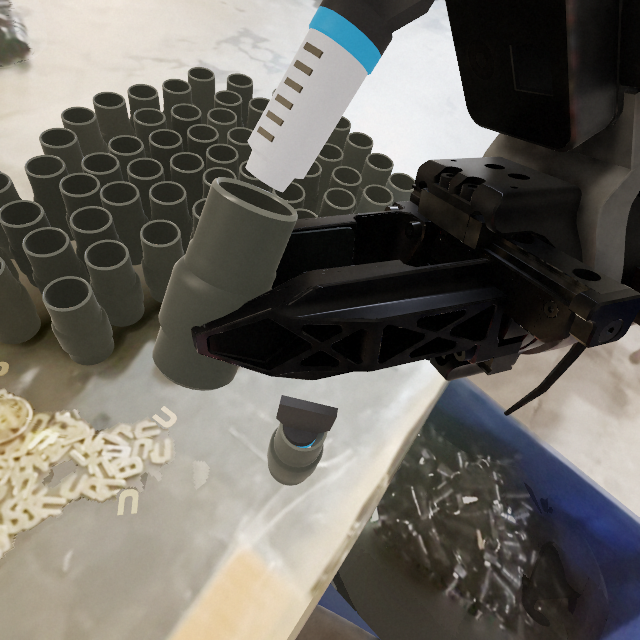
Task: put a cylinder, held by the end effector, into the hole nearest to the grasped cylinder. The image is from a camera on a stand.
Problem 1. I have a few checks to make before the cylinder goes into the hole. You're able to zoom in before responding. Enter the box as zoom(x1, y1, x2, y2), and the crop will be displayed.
zoom(160, 0, 450, 290)
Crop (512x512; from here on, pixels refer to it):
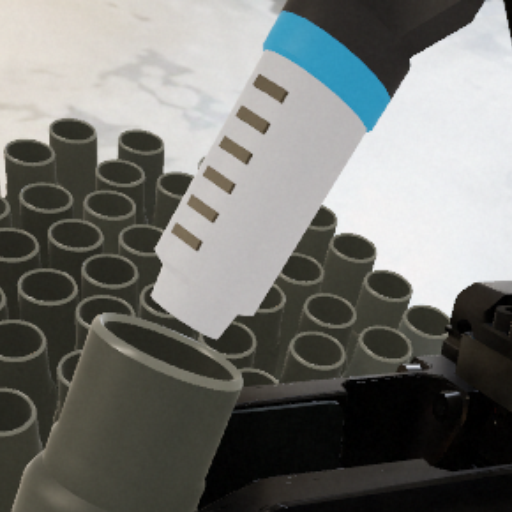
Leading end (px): (184, 317)
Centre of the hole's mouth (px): (171, 347)
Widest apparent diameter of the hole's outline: 144 px
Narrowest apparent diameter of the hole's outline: 30 px
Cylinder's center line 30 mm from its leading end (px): (315, 93)
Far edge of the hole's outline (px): (176, 334)
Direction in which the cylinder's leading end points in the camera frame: [-0.55, 0.77, 0.32]
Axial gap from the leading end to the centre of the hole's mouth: 4.2 mm
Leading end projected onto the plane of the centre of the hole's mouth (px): (173, 347)
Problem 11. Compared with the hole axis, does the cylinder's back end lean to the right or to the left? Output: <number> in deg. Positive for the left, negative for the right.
-10
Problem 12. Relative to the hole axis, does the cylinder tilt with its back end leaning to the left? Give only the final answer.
No
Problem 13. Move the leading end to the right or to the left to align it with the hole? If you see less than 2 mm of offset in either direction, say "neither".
neither
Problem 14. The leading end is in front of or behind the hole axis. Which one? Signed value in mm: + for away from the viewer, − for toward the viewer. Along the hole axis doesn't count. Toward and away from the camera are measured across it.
0.0
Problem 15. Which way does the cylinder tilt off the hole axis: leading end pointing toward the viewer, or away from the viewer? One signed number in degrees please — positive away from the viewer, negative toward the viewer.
-2
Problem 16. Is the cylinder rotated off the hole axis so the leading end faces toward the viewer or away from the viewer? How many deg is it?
Toward, 2 deg
